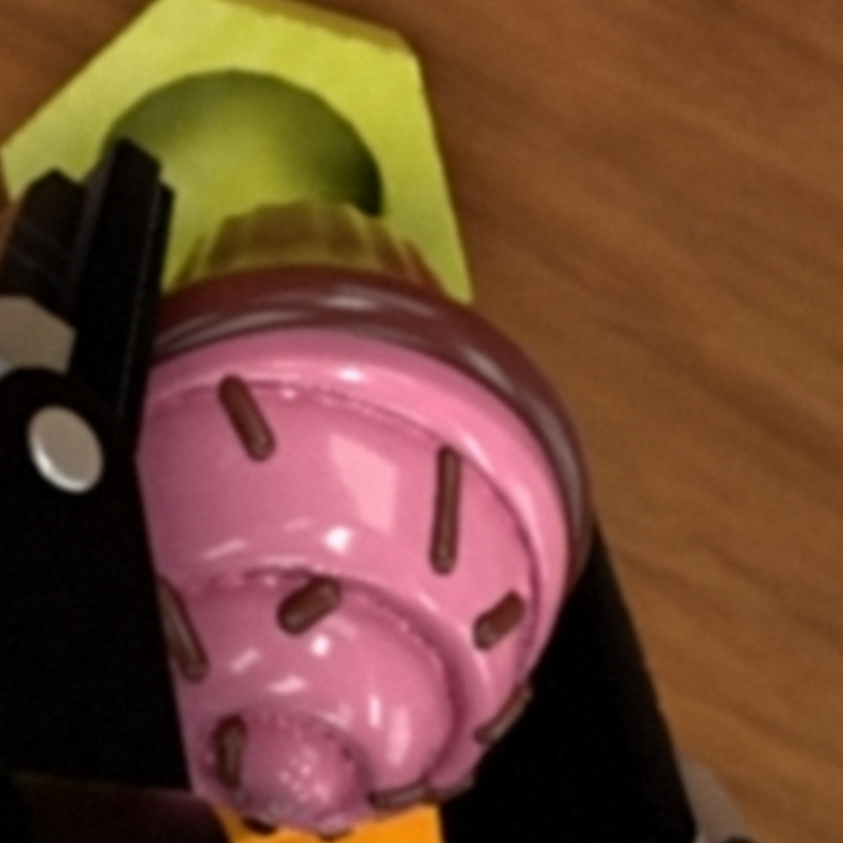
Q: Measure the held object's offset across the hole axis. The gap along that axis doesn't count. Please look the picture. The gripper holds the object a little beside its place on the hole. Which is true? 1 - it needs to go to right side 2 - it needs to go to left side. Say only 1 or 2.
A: 2

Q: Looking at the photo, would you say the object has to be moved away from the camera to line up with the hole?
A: No

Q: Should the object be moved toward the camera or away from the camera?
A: toward the camera

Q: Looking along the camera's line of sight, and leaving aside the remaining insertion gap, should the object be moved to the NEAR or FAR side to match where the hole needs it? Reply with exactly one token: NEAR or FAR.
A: NEAR

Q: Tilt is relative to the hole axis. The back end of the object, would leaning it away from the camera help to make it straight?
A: No
